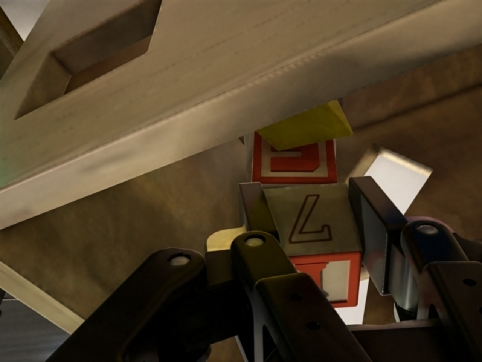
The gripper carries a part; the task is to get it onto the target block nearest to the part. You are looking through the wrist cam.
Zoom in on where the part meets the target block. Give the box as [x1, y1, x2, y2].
[230, 140, 410, 320]
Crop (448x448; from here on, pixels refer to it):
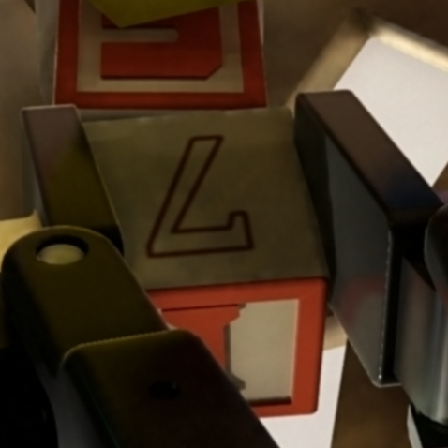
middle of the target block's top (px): (157, 179)
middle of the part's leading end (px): (182, 185)
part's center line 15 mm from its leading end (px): (193, 267)
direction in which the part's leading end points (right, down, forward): [-0.02, -0.69, 0.72]
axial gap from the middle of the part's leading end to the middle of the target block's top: 3 mm
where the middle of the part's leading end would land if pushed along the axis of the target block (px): (181, 169)
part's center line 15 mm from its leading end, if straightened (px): (185, 269)
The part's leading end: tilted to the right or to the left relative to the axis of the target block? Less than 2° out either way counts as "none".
left
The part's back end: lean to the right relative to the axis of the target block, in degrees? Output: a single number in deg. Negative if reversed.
4
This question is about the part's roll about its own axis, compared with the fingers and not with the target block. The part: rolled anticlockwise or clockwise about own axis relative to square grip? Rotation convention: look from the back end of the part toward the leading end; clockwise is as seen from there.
anticlockwise
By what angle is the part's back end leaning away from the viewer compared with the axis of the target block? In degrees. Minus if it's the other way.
-1
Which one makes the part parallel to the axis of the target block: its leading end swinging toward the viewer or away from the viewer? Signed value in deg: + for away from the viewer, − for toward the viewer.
-1
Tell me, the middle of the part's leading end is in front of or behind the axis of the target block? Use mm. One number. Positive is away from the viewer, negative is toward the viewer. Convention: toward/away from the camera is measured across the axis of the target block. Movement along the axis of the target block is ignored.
-2
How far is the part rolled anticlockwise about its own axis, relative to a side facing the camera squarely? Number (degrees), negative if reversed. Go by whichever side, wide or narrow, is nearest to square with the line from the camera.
-4
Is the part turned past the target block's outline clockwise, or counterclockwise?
counterclockwise
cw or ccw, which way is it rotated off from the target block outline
ccw
